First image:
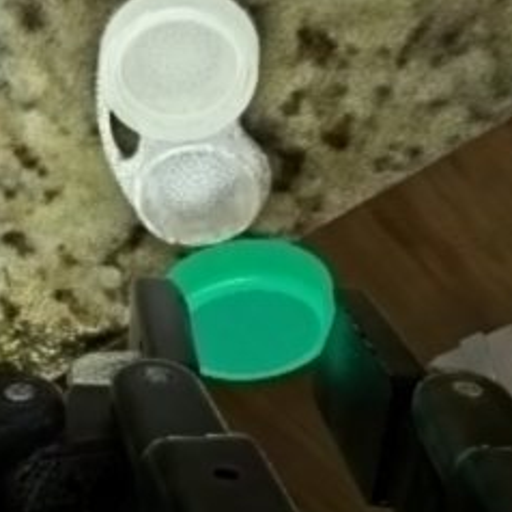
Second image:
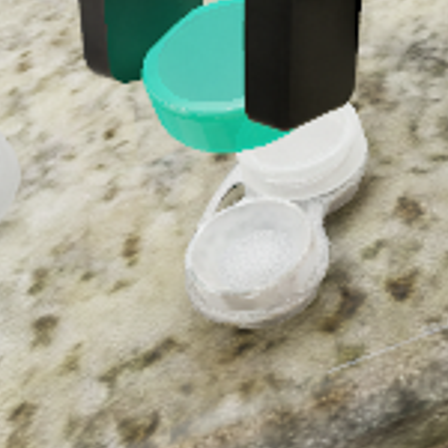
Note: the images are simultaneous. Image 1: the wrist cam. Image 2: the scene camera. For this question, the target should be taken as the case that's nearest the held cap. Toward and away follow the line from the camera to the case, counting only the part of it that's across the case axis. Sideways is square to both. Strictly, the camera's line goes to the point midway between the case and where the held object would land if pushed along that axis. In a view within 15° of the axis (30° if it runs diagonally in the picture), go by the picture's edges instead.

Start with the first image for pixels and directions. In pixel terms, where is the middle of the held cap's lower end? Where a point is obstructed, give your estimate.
(243, 296)

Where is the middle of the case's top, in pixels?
(197, 198)

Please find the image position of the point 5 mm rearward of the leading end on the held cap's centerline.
(246, 317)

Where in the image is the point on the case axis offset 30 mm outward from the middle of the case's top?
(196, 294)

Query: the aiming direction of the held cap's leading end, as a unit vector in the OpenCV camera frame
[0.05, -0.75, 0.66]

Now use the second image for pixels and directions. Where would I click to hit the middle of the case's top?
(249, 242)

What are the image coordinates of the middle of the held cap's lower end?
(244, 86)

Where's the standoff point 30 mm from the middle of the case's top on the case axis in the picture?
(199, 134)

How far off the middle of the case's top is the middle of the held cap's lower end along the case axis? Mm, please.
37.1 mm

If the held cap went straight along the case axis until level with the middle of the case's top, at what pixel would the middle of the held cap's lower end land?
(297, 227)

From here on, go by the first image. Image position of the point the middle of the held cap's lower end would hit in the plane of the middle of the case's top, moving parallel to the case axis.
(237, 174)

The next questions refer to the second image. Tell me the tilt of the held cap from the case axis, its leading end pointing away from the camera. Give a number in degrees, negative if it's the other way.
8

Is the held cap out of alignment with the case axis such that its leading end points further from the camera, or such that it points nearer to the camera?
further

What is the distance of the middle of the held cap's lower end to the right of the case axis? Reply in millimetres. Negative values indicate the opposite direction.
10.6

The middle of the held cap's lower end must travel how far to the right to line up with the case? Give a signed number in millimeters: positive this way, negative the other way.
-10.6

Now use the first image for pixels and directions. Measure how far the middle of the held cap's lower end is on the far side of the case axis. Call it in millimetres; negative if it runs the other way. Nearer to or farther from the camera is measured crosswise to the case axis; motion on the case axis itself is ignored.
-6.1

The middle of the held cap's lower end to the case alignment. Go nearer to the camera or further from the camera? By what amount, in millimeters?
6.1 mm further
